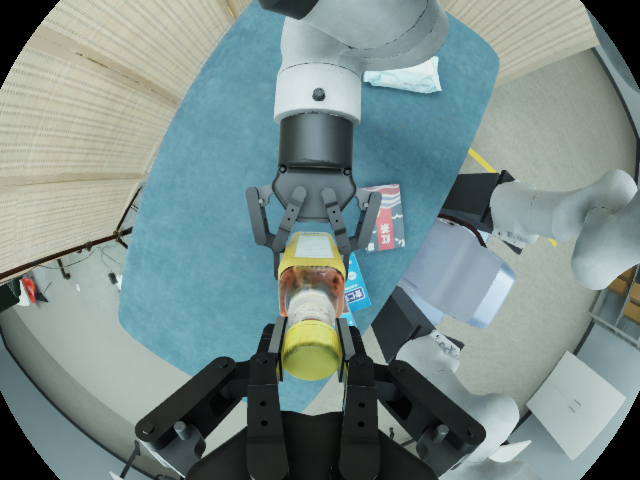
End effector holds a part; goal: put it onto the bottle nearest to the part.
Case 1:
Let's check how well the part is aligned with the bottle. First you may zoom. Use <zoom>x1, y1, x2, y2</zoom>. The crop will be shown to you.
<zoom>270, 290, 370, 390</zoom>
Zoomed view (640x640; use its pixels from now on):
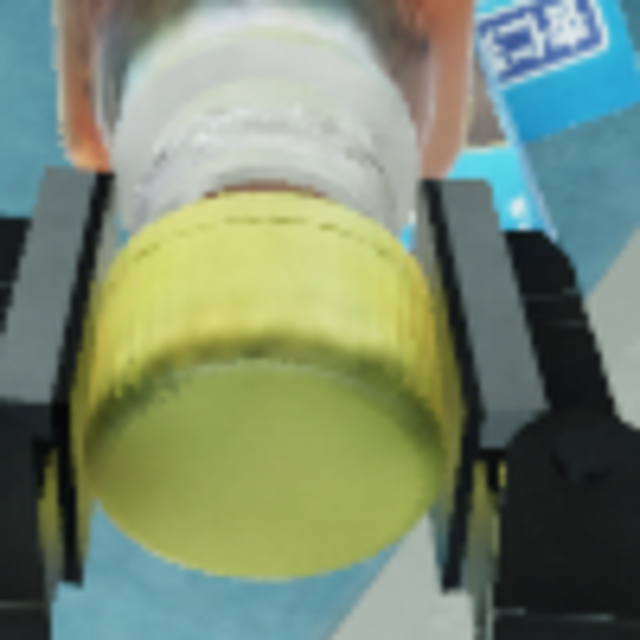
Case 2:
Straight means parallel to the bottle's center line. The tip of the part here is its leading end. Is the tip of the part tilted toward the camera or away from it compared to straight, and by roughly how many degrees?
Toward the camera, 8.4°
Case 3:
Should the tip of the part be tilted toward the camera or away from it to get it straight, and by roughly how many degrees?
Away from the camera, 8.4°
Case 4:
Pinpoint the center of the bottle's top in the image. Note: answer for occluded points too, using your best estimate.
(265, 274)
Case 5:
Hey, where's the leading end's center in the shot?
(265, 312)
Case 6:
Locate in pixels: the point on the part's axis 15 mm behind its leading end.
(265, 429)
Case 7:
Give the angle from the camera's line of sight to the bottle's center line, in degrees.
33.8
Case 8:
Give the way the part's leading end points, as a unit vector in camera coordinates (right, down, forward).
[-0.03, -0.35, 0.94]
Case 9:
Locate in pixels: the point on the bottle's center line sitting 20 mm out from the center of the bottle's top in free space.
(264, 400)
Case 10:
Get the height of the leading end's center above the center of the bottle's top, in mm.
7
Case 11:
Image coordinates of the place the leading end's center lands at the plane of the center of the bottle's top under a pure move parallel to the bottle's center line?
(265, 274)
